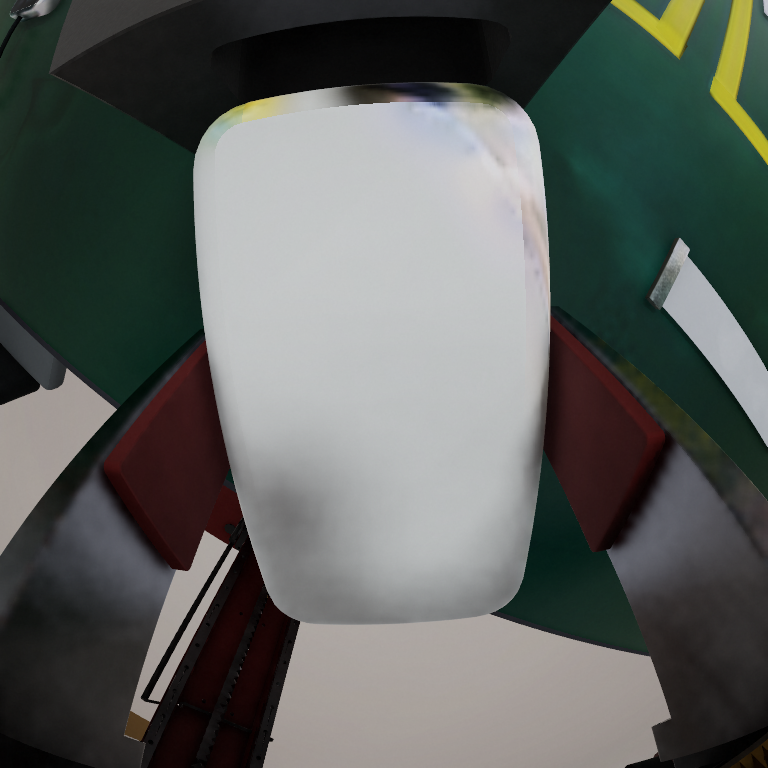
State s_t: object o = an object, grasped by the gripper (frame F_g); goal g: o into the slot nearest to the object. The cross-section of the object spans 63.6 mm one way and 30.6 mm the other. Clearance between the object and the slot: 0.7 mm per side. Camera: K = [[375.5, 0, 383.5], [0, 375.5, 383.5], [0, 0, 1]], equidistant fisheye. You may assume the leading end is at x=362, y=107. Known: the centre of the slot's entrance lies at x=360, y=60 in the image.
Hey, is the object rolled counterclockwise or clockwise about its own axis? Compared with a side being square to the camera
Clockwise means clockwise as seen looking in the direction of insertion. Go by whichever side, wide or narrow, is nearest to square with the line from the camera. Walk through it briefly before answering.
Across its leading end, its midline runs from x=241, y=126 to x=486, y=106
Square to the camera, that would run from x=240, y=125 to x=485, y=108
So it's rolled about 2° counterclockwise
Final answer: counterclockwise
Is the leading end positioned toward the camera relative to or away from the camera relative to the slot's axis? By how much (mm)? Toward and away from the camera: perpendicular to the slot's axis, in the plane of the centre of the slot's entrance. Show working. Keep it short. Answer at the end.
Leading end at x=362, y=107, slot at x=360, y=60
Gap along the axis ≈ 16.5 mm
Pushed straight in, it lands at x=359, y=48
Its miss has a component of 12.5 px toward the camera
Scale that way ≈ 2.36 px/mm
Offset = 12.5 / 2.36 = 5.3 mm
Final answer: toward, 5.3 mm
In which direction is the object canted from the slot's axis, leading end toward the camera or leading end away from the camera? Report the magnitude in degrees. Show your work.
Leading end at x=362, y=107
50 mm back along its center line: x=378, y=346
If it were straight, that would be at x=376, y=347
The difference has a component of 0.8 px away from the camera
At about 0.74 px/mm, that's 0.8 / 0.74 = 1.1 mm
Its tail end leans asin(1.1 / 50) = 1° that way, so its leading end points toward the camera
Final answer: toward, 1 degree
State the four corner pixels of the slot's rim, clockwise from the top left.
x=196, y=52, x=520, y=24, x=486, y=91, x=247, y=109
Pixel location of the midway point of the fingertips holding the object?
x=380, y=369
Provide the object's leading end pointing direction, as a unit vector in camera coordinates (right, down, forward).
[-0.07, -0.96, -0.27]
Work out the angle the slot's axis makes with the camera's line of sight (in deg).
55 degrees
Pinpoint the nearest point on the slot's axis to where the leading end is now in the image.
x=363, y=118
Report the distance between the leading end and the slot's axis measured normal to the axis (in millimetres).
5.3 mm
